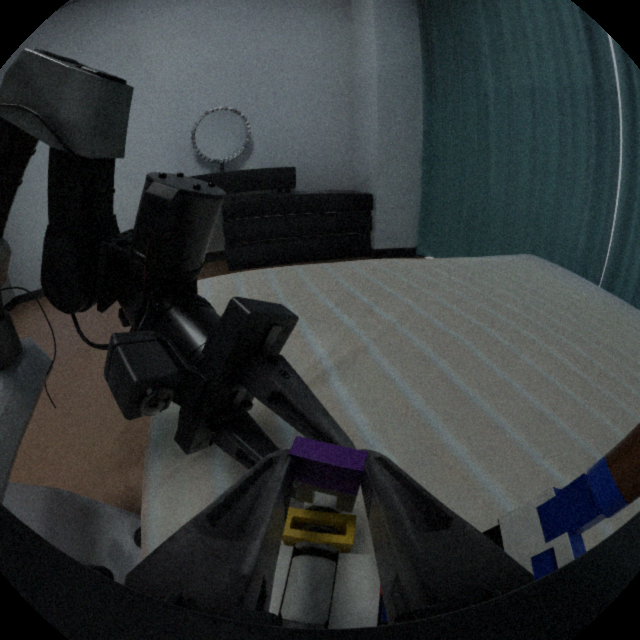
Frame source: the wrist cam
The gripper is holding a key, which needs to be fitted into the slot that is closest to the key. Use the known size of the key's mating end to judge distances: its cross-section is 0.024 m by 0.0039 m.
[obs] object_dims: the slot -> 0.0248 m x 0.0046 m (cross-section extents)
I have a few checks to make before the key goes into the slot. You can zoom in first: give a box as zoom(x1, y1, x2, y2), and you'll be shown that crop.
zoom(270, 430, 400, 560)
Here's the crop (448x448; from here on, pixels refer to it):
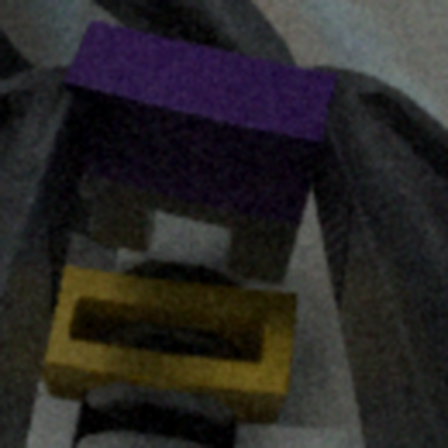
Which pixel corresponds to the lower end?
(189, 259)
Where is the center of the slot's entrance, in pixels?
(168, 331)
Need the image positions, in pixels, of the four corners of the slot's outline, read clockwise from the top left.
(77, 296), (267, 320), (262, 363), (68, 338)
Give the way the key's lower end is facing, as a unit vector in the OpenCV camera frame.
[-0.01, 0.88, 0.48]
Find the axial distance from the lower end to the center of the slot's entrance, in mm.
9.4 mm
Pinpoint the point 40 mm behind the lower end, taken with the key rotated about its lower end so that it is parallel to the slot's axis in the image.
(195, 94)
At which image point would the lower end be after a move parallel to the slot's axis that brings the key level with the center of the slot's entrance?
(188, 285)
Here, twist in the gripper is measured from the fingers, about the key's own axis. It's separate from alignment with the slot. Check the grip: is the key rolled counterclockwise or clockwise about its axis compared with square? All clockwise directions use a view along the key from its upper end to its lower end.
Clockwise
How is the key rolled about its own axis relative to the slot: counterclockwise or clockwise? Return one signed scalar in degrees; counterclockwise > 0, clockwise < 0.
-8
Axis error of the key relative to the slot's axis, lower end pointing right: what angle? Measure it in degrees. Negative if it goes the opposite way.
-1
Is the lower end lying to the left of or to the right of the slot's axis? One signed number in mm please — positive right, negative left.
2.5
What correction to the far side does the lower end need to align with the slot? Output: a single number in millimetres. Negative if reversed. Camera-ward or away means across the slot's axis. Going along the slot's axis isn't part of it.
-6.9
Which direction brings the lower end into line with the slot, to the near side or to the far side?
Near side
